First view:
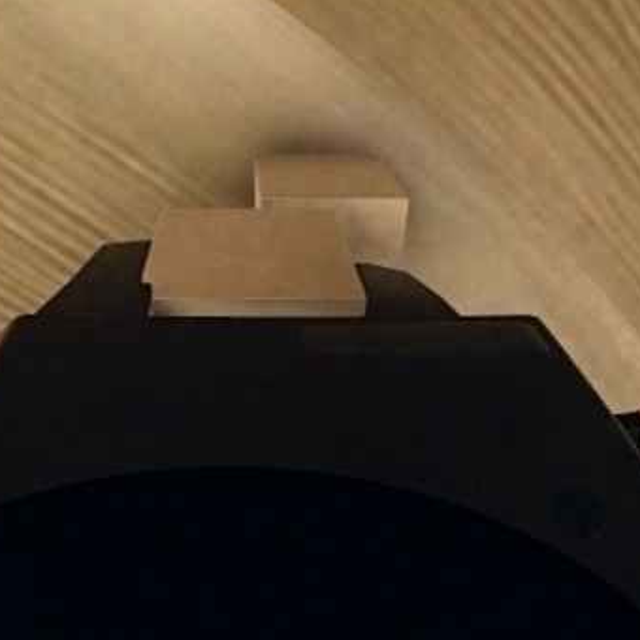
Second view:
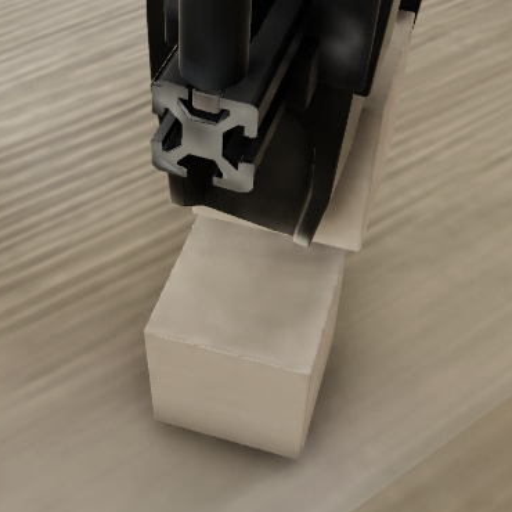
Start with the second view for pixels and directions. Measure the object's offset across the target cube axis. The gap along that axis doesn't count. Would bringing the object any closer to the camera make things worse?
No

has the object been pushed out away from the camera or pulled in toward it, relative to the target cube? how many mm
pushed out away from the camera, 16 mm

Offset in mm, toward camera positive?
-16 mm

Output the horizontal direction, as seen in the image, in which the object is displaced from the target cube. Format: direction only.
right
